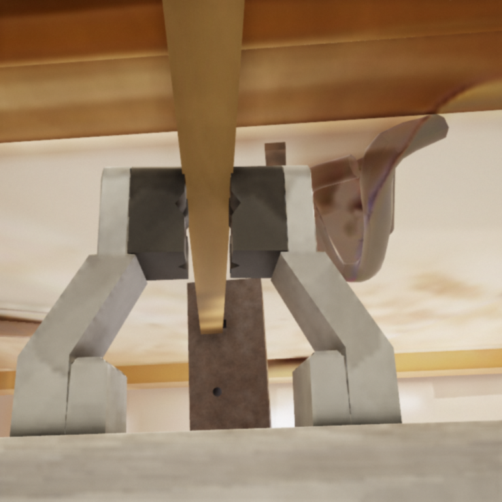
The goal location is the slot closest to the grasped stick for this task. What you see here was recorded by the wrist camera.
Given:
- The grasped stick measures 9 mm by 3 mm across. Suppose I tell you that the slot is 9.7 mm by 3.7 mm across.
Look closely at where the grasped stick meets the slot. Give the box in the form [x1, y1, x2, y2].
[150, 270, 250, 370]
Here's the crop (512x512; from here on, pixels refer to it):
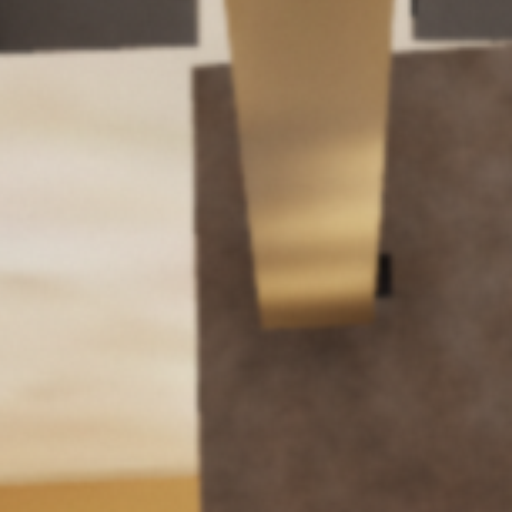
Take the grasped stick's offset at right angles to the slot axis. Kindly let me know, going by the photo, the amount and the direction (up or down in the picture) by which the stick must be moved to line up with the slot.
Up, 4 mm
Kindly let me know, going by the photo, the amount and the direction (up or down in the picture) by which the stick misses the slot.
Down, 4 mm
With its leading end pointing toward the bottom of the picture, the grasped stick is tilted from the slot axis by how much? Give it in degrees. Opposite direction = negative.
-1
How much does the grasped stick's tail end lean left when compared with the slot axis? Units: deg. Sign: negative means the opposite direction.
-6
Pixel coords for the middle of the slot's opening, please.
(333, 278)
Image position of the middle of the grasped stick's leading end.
(316, 308)
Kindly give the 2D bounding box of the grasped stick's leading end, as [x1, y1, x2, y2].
[260, 287, 372, 329]
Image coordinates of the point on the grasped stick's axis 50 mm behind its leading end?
(313, 152)
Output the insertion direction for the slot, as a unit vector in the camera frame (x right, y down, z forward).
[0.05, 0.34, 0.94]
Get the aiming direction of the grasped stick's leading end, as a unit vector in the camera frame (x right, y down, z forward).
[-0.06, 0.33, 0.94]
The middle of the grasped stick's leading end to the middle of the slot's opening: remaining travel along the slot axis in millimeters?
Hard to tell when looking along the axis: about 3 to 29 mm. A look from the side would help.
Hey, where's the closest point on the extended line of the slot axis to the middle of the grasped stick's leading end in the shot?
(322, 255)
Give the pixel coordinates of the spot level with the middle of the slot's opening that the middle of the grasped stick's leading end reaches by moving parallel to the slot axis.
(328, 329)
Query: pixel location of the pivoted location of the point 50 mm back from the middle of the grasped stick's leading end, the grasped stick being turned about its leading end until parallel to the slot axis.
(228, 144)
